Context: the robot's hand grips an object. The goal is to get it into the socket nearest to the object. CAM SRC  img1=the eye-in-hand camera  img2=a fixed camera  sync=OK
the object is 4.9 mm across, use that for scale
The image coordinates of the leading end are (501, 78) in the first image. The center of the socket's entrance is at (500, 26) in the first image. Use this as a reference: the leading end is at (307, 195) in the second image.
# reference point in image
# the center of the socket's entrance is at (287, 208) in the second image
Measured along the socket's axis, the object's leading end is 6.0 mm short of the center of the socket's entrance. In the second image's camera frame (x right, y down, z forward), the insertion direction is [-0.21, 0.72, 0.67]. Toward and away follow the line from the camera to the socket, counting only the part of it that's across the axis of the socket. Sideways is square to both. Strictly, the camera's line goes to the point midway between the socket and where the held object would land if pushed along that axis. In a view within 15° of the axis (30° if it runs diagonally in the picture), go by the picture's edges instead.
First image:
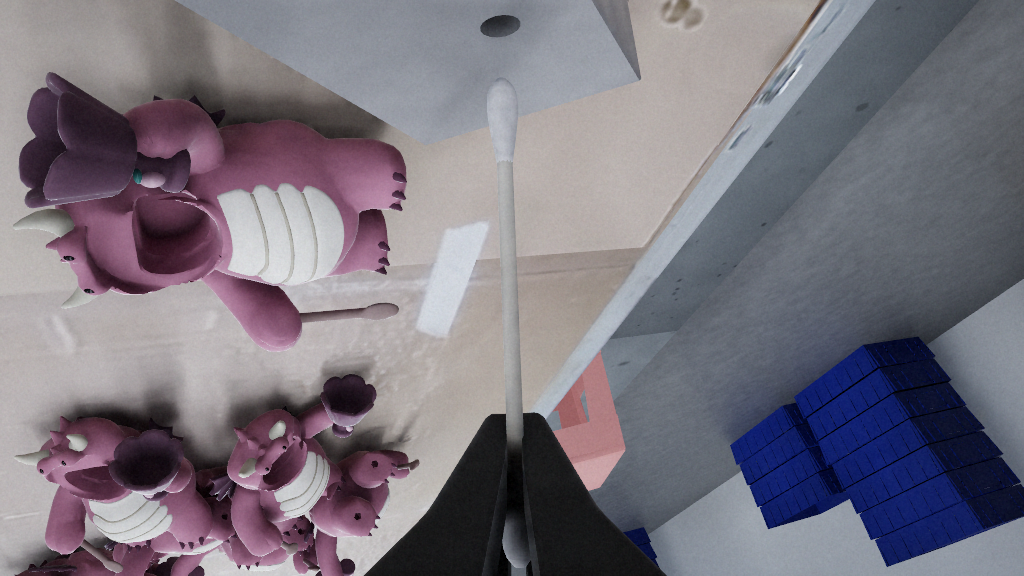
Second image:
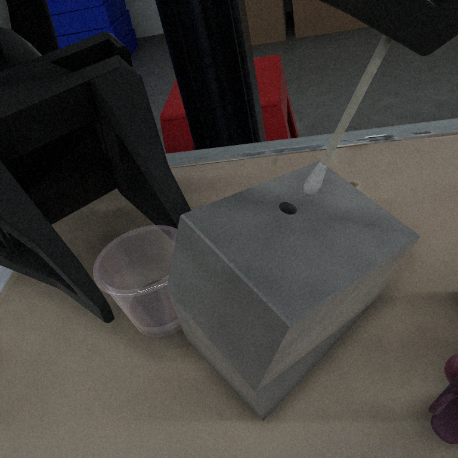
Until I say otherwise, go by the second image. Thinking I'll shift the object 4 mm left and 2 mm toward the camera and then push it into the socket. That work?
Not yet. Tilt the object's tail end 3° left and 5° away from the camera, pivoting on its leading end. Then make that move, and guide it straight in.
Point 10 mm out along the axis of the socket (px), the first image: (509, 87)
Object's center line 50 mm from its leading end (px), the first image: (514, 400)
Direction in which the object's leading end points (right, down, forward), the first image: [-0.04, -0.98, 0.18]
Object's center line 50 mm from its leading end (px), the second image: (380, 52)
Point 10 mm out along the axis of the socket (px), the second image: (297, 184)
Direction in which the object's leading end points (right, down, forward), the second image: [-0.23, 0.64, 0.73]
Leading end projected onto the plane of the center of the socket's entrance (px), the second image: (301, 208)
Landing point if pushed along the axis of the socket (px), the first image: (496, 43)
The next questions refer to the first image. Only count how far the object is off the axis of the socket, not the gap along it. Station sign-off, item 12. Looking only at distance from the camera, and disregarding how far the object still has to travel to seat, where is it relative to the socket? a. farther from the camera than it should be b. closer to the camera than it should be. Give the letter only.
a
